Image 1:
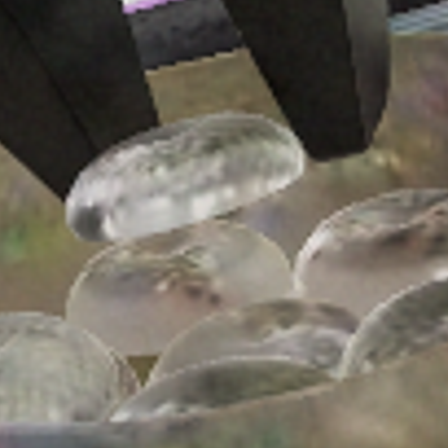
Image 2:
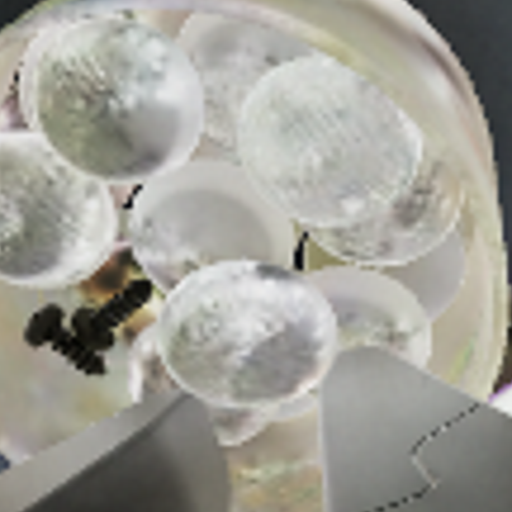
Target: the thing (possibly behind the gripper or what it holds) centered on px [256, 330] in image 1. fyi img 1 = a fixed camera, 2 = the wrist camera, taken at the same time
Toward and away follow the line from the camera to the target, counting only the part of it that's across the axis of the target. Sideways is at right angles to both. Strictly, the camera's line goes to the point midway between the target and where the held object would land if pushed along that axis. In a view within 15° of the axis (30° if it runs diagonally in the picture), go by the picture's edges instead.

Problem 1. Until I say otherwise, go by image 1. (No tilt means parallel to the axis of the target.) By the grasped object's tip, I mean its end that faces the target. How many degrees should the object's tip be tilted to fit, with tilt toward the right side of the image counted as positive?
-4°

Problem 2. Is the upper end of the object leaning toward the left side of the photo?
Yes

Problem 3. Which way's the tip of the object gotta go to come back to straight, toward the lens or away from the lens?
Away

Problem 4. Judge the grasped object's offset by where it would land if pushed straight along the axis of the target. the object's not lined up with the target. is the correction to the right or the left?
to the right

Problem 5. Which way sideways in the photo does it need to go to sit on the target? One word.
right

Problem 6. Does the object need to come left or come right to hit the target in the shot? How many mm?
Right, 2 mm

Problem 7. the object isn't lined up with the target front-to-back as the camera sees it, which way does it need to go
forward, toward the camera

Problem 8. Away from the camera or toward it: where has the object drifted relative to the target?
Away from it
